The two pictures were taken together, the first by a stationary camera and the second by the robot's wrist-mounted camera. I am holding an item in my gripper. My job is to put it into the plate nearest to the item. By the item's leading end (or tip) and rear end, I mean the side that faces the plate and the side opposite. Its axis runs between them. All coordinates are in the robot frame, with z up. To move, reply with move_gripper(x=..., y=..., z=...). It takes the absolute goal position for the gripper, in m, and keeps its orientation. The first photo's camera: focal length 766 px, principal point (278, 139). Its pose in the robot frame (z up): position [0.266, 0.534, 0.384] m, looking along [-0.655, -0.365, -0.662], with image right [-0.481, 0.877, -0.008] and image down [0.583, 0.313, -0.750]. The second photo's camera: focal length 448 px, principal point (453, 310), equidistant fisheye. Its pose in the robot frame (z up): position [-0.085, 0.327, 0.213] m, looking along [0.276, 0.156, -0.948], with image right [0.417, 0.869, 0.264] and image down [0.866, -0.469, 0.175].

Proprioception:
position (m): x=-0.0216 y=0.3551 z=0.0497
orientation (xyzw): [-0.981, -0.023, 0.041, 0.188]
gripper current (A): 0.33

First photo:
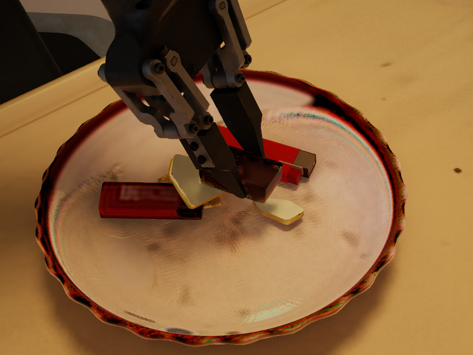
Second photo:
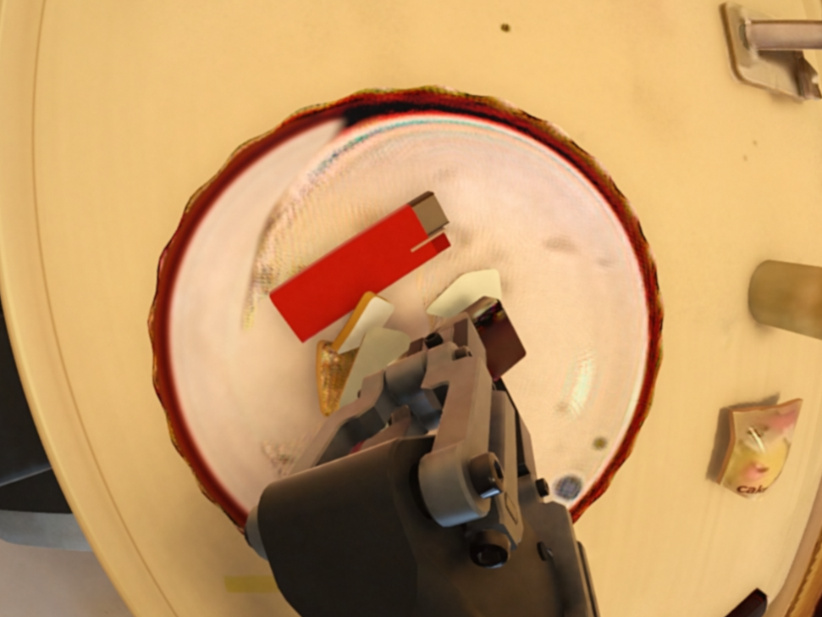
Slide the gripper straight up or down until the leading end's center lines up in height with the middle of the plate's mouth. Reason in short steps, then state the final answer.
Now at x=-0.0216 y=0.3551 z=0.0497
Move by x=0.0000 y=0.0000 z=-0.0039
x: -0.0216 + 0.0000 = -0.0216
y: 0.3551 + 0.0000 = 0.3551
z: 0.0497 - 0.0039 = 0.0458
Final answer: move_gripper(x=-0.0216, y=0.3551, z=0.0458)

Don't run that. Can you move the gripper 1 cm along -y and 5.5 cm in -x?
move_gripper(x=-0.0766, y=0.3451, z=0.0497)
